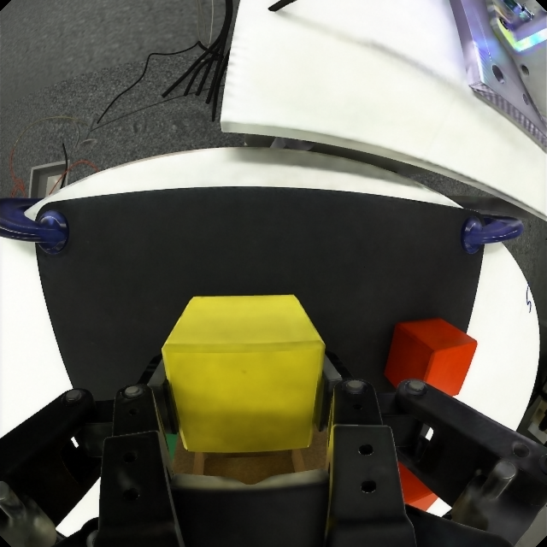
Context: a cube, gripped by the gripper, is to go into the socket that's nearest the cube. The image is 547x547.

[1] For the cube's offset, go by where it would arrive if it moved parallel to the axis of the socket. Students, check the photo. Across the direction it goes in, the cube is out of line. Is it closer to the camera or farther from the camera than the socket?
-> Farther
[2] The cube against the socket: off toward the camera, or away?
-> away
